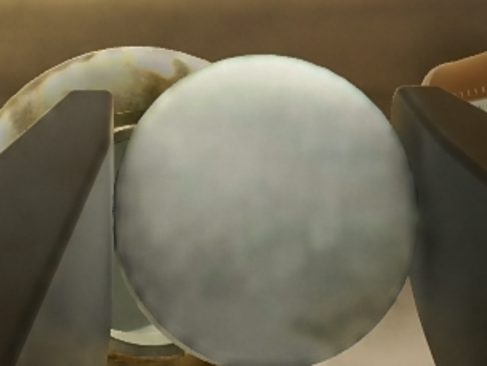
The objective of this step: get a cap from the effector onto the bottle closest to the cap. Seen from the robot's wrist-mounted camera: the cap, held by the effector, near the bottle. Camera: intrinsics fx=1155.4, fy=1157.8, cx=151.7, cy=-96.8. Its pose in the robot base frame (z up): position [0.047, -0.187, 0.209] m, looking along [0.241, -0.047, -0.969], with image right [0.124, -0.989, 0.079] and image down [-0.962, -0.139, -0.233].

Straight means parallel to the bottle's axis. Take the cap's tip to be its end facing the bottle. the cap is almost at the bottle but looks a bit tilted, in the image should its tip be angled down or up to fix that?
its tip should be angled up.

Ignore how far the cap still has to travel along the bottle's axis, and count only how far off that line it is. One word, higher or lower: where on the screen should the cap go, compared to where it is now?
lower

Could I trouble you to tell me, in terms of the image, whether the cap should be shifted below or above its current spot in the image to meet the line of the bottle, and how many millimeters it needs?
Below, 2.3 mm

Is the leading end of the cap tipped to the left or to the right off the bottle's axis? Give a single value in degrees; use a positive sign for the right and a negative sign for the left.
+4.4

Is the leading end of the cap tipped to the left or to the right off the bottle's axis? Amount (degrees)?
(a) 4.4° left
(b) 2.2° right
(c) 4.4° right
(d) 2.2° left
c

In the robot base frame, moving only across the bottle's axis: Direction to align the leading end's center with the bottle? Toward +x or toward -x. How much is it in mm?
3.4 mm -x

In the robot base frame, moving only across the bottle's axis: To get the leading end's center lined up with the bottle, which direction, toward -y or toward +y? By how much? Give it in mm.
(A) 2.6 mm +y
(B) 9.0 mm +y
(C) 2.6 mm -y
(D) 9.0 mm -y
B

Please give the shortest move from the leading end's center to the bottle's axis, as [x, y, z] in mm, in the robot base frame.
[-3.4, 9.0, 0.0]

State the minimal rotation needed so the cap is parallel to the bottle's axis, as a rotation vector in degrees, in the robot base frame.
[5, -5, 0]
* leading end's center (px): (255, 214)
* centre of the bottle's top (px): (153, 238)
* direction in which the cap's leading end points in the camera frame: [0.00, 0.32, 0.95]

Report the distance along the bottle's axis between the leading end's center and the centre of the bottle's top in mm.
Unclear when looking along the axis: about 0 to 9 mm. A look from the side would settle it.
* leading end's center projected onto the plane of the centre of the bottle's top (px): (248, 213)
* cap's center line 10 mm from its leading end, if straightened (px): (274, 218)
